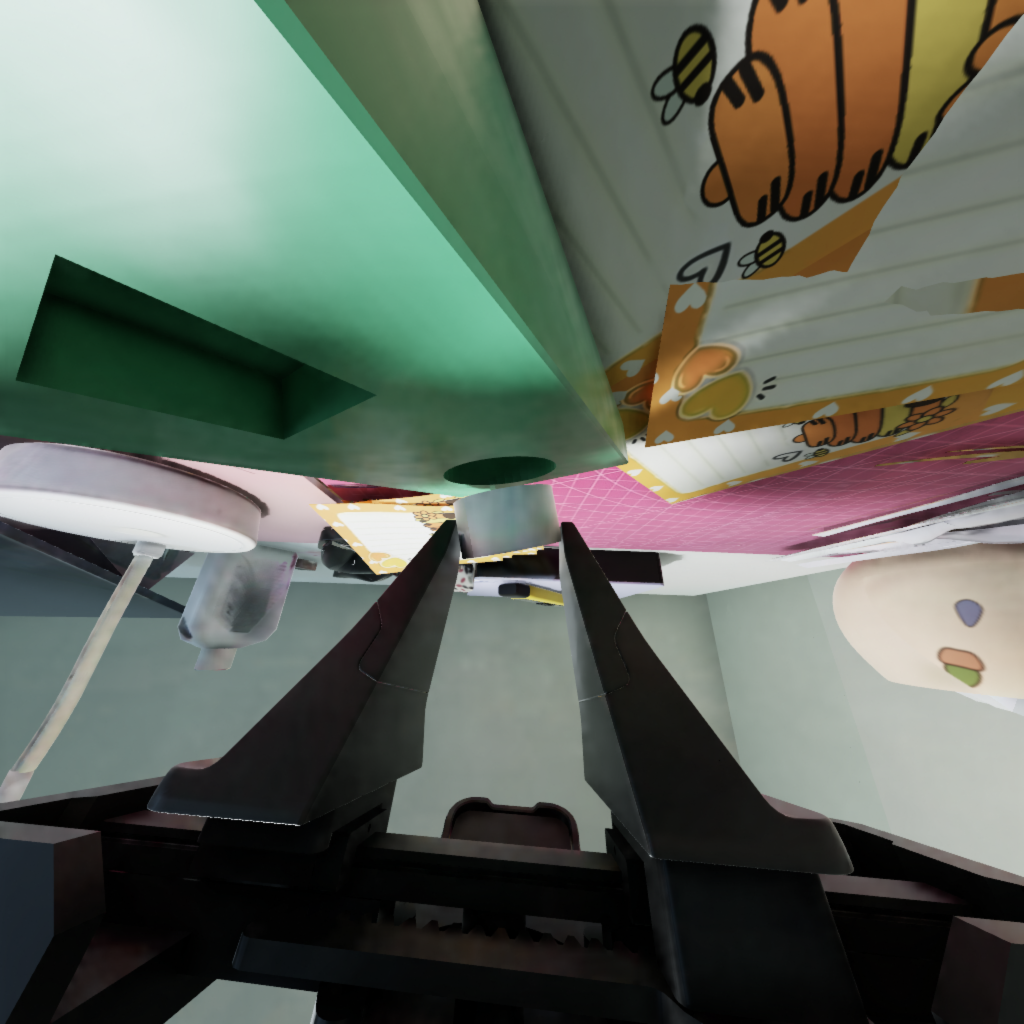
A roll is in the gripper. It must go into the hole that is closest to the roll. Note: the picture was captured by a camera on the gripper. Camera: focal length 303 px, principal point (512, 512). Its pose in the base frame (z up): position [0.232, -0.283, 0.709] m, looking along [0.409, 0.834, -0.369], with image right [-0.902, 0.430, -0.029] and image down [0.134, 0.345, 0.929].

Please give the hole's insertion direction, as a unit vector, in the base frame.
[0.00, -0.30, -0.95]

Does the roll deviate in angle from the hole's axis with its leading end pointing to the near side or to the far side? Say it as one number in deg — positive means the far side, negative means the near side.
-1

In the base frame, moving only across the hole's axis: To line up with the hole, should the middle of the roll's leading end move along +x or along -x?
-x

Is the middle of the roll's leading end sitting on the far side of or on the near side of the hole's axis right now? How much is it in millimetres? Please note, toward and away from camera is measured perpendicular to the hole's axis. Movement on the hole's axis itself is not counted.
10.9 mm to the far side

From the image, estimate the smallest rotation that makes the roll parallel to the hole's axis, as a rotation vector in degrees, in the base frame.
[3, 3, -1]

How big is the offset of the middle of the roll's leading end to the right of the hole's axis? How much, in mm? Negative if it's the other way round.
0.1

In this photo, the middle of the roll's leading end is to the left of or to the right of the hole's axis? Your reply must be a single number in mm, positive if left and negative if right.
-0.1
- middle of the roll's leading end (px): (502, 496)
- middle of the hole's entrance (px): (500, 473)
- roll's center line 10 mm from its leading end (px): (507, 524)
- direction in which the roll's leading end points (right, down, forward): [-0.18, -0.98, 0.08]
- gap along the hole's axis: 5.7 mm
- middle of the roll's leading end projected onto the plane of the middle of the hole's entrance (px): (501, 480)
